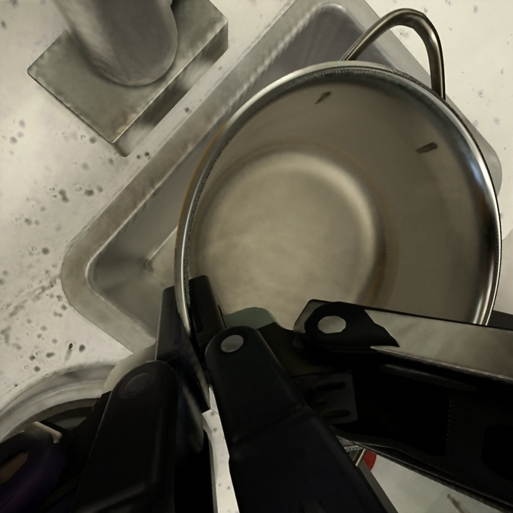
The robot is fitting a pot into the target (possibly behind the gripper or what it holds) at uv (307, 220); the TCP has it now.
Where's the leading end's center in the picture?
(294, 254)

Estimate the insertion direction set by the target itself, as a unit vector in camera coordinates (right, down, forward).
[-0.14, -0.05, 0.99]

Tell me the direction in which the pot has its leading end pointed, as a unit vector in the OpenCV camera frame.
[-0.30, -0.07, 0.95]

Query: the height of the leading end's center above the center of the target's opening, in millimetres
14.1

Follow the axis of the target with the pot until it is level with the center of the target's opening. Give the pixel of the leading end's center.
(287, 253)

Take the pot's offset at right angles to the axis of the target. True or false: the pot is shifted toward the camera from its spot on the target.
True

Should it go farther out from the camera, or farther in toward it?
Farther out from the camera, 14.5 mm.

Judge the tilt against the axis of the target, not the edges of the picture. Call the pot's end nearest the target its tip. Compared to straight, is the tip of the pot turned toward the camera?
Yes

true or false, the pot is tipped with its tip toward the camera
true

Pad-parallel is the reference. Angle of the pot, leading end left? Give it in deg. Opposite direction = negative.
5

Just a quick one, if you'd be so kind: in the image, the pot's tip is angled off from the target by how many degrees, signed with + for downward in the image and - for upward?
-2°

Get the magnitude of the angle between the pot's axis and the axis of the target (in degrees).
10
